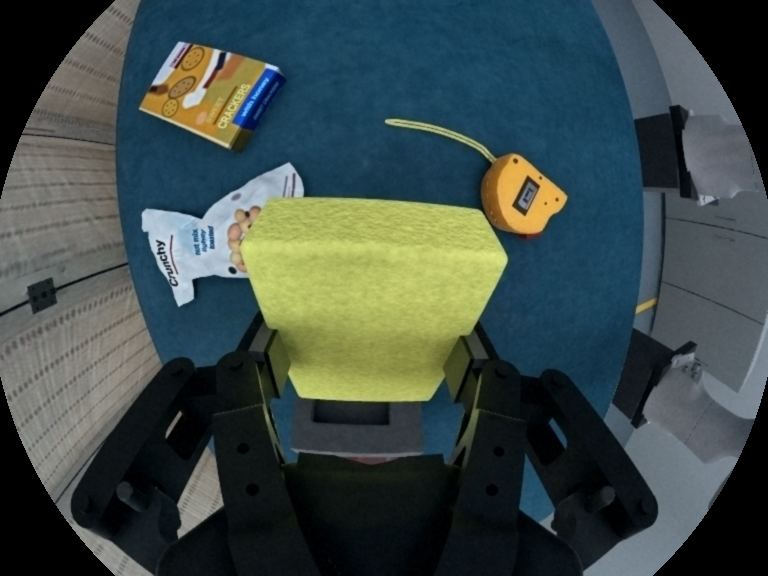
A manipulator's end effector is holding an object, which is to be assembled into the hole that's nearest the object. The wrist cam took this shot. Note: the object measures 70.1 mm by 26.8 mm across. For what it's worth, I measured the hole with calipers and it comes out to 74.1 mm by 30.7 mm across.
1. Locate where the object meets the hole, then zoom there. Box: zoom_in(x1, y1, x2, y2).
zoom_in(160, 130, 580, 550)
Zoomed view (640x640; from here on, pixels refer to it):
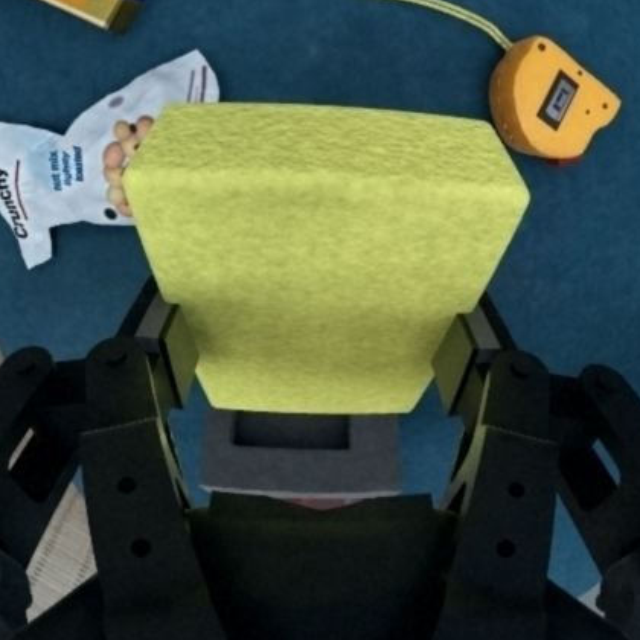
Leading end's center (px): (312, 380)
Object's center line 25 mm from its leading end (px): (314, 346)
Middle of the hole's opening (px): (290, 425)

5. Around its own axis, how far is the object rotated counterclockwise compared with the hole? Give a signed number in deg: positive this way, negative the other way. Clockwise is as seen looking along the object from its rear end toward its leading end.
0

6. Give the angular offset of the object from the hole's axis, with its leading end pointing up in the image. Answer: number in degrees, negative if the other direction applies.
-2

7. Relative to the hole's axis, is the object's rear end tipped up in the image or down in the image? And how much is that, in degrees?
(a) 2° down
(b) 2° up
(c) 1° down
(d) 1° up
b
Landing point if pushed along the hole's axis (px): (307, 450)
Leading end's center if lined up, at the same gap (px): (285, 340)

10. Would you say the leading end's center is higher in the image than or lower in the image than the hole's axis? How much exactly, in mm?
15.6 mm lower

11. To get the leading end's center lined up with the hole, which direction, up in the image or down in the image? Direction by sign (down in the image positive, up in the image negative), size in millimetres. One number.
-15.6
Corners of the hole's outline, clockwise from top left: (233, 398), (350, 403), (352, 449), (228, 444)
